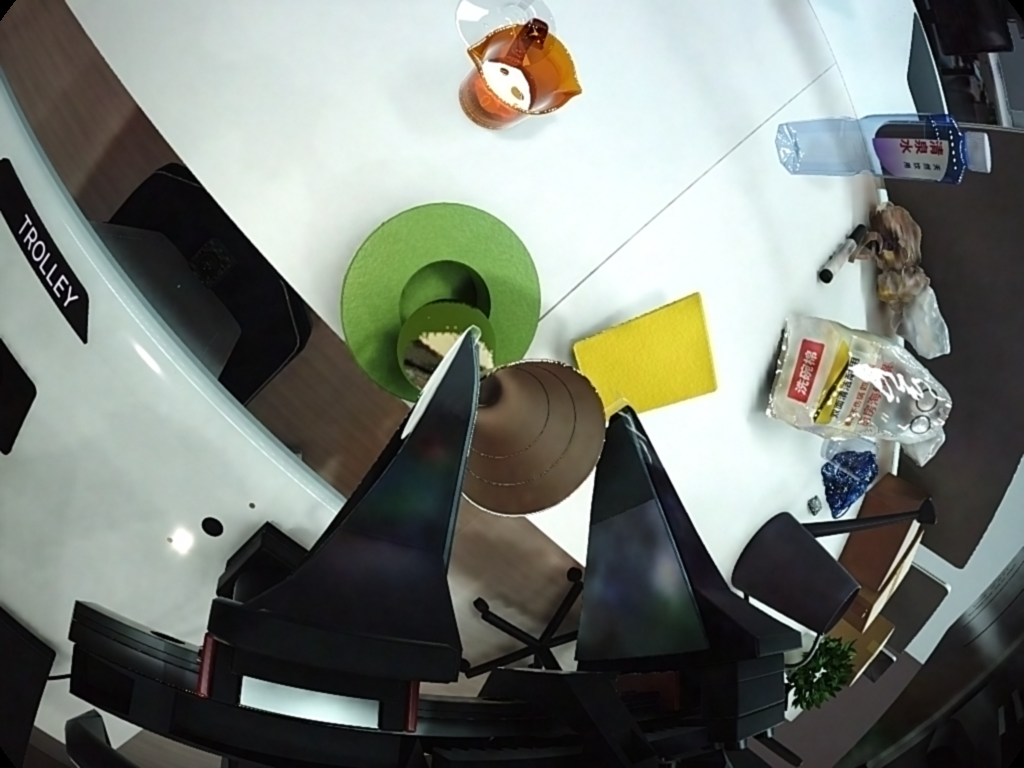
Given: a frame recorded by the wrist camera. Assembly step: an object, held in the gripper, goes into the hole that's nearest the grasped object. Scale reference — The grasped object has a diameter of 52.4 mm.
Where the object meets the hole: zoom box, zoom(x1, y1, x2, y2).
zoom(350, 270, 650, 570)
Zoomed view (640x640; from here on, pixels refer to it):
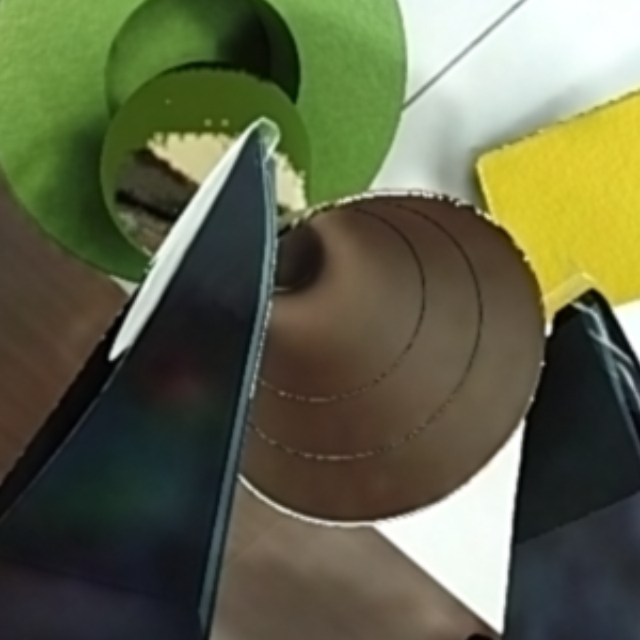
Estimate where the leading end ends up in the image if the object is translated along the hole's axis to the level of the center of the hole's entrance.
[186, 146]
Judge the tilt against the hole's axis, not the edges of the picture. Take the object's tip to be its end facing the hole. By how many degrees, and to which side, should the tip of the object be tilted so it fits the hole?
3° to the left
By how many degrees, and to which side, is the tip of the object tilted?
3° to the right
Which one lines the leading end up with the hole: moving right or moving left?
Right
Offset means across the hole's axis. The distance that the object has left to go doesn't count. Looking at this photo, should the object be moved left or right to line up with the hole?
It should be moved right.
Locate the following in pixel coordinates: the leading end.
[207, 168]
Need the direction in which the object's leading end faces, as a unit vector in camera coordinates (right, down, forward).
[-0.31, -0.27, 0.91]
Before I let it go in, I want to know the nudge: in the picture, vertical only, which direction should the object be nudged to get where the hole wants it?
Up
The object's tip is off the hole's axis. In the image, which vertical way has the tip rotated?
Down
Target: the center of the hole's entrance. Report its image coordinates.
[204, 79]
